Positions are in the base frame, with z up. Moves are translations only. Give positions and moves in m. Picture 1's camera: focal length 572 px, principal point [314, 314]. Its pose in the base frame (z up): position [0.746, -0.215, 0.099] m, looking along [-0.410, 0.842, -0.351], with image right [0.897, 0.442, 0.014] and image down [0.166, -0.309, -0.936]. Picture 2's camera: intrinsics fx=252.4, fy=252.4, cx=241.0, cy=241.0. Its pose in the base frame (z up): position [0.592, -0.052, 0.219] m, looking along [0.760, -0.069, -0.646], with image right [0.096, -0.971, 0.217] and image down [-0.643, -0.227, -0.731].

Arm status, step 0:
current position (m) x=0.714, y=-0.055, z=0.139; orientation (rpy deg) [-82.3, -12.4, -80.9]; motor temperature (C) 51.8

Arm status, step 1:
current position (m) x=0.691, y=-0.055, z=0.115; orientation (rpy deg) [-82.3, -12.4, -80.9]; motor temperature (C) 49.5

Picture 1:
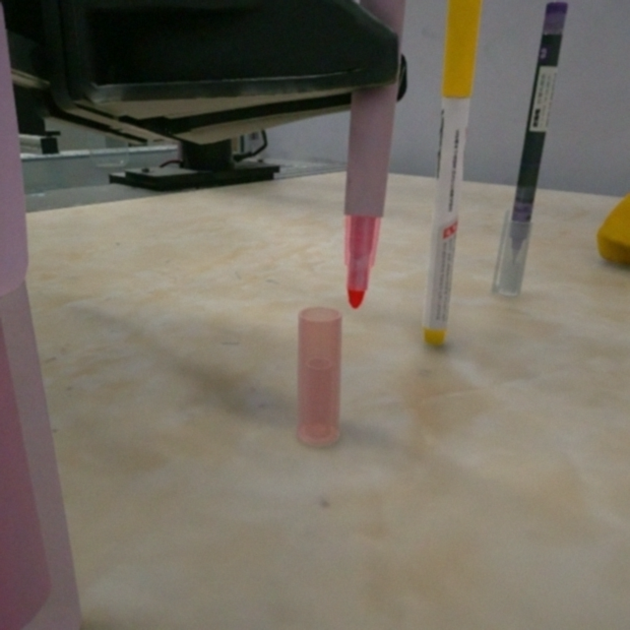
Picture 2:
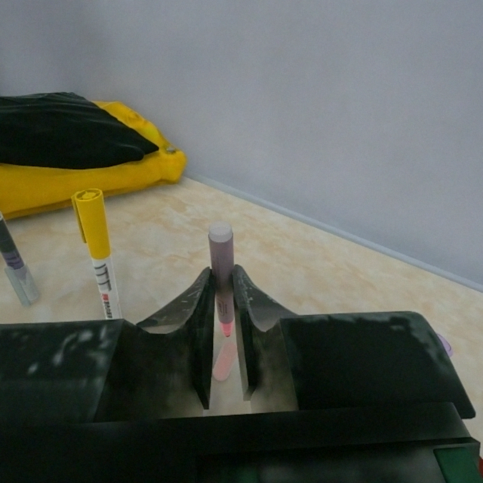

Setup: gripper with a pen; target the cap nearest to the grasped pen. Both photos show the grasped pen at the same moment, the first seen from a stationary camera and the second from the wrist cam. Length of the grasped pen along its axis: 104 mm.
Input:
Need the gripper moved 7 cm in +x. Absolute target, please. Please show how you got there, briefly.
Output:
Now at x=0.691, y=-0.055, z=0.115
Move by x=0.070, y=0.000, z=0.000
x: 0.691 + 0.070 = 0.761
y: -0.055 + 0.000 = -0.055
z: 0.115 + 0.000 = 0.115
Answer: x=0.761, y=-0.055, z=0.115
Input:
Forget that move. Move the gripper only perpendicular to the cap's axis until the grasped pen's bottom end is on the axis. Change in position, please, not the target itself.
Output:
x=-0.009, y=-0.004, z=0.000
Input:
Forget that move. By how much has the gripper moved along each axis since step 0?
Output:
x=-0.023, y=0.000, z=-0.024
